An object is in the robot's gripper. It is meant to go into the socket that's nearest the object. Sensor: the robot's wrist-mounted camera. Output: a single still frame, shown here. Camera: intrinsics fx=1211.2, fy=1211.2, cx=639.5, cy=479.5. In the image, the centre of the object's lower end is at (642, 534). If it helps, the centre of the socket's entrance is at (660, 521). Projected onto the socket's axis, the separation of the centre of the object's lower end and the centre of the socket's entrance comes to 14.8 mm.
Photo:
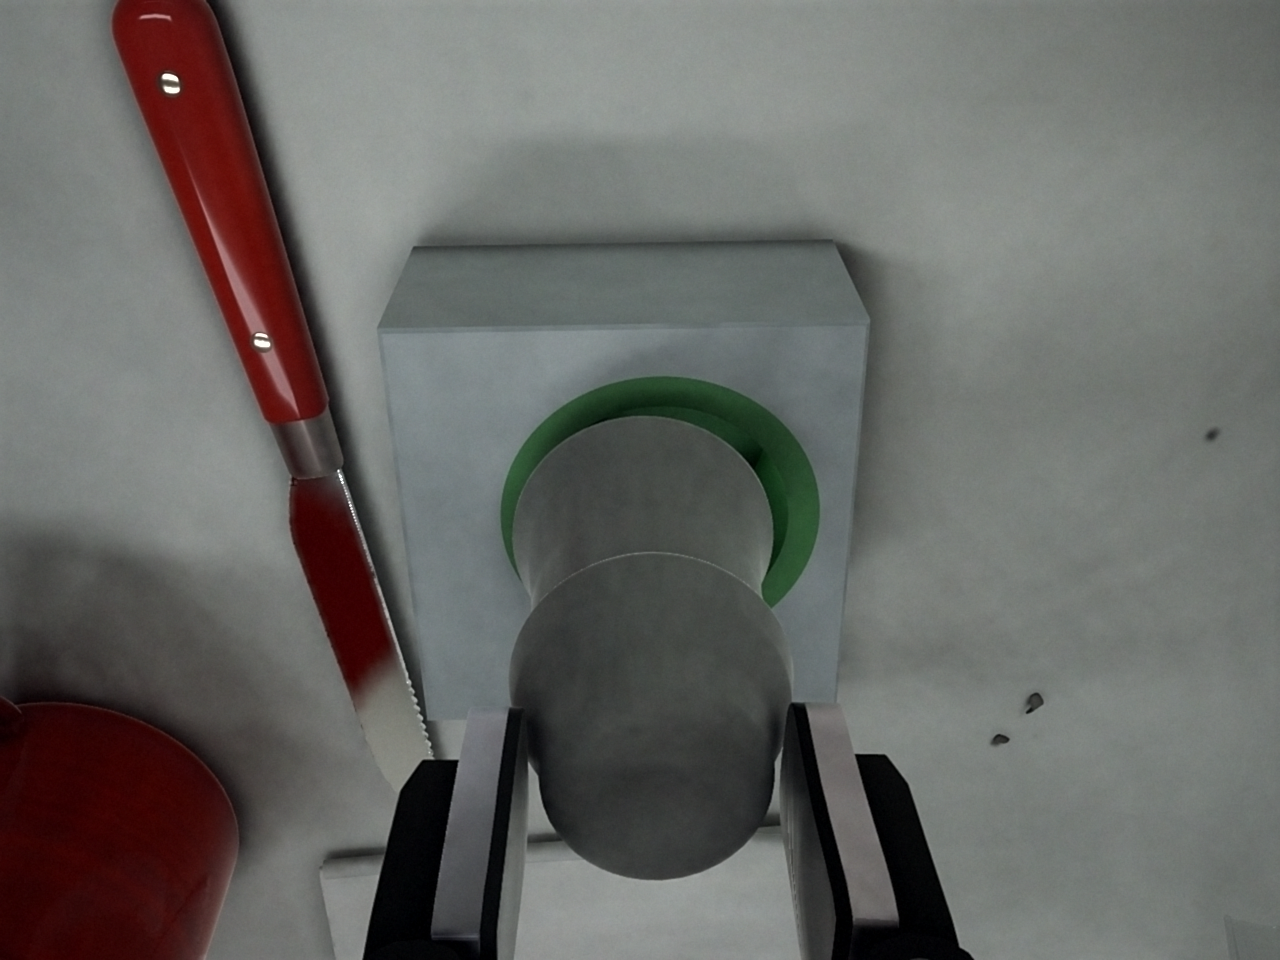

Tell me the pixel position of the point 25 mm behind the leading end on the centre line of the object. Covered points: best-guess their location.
(647, 607)

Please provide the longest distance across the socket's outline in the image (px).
256

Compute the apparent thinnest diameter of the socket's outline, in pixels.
217

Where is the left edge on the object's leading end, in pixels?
(513, 541)

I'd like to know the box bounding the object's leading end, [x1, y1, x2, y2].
[513, 413, 771, 645]

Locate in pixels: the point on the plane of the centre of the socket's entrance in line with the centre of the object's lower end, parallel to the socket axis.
(641, 491)

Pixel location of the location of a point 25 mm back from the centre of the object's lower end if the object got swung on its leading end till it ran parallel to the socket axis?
(645, 621)

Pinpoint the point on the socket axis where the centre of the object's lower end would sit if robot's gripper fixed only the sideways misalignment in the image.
(662, 566)

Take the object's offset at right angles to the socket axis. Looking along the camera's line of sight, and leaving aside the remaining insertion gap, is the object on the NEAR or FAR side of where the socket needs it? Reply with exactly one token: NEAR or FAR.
NEAR

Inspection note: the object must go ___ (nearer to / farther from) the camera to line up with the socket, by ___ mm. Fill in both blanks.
Farther from, 6.7 mm

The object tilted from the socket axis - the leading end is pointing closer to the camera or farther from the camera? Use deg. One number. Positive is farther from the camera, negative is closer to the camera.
6

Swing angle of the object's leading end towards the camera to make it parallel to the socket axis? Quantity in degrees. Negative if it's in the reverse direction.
6

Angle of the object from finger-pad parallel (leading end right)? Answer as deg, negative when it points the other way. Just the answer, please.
0
